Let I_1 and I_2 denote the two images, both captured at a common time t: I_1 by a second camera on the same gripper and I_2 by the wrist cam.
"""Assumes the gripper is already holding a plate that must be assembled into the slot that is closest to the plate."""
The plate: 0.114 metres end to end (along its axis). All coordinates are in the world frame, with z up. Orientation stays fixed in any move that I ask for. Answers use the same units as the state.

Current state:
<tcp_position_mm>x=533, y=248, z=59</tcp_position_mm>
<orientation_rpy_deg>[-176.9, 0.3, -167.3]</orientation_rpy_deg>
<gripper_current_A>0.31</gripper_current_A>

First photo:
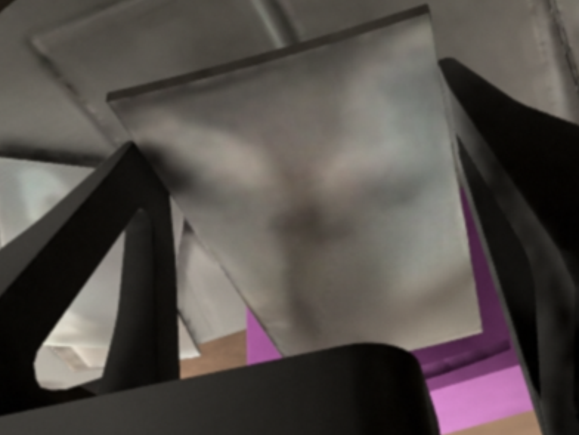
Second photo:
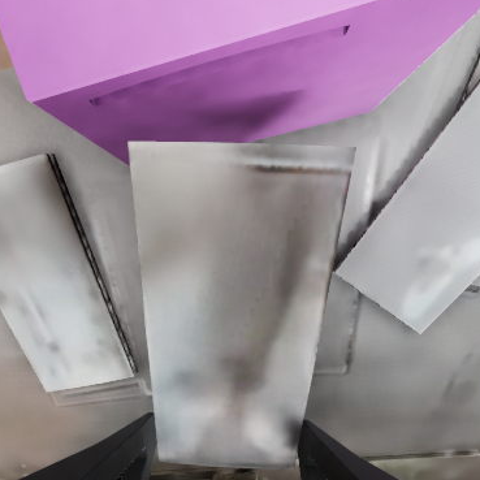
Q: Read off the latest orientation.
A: [-176.9, 0.3, -167.3]
